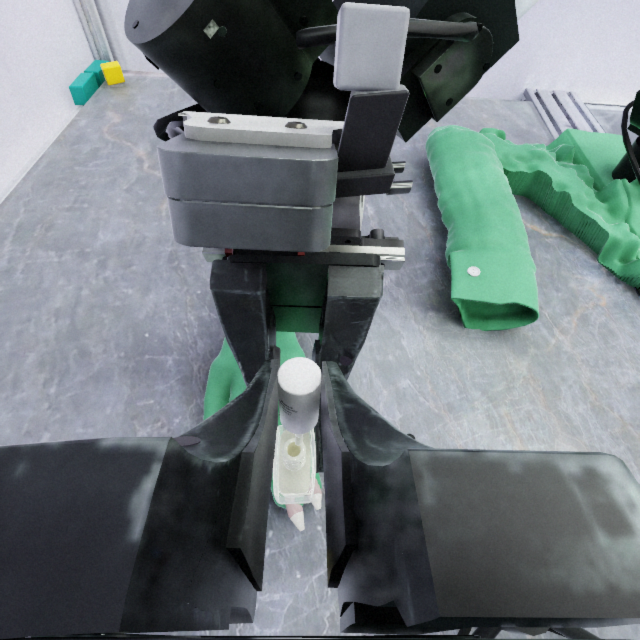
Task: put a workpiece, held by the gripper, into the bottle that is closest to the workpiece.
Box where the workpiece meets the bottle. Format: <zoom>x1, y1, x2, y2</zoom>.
<zoom>240, 390, 340, 490</zoom>
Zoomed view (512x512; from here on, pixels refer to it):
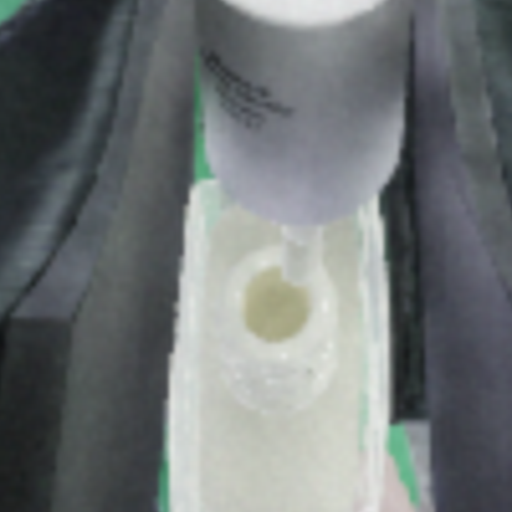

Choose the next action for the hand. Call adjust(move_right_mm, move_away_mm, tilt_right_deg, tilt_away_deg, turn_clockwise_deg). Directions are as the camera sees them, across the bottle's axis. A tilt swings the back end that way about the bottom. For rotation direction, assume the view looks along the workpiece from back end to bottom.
adjust(-2.3, 0.0, 0, -4, 0)

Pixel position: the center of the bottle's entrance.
(276, 302)

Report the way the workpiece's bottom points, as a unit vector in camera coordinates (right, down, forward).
[-0.04, 0.65, 0.76]

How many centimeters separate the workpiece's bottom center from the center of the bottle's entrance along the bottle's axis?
0.79 cm

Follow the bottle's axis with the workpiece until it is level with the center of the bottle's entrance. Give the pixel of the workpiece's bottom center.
(301, 301)

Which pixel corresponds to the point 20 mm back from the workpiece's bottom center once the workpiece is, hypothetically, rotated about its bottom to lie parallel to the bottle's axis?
(303, 190)

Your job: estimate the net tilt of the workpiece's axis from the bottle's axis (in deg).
4
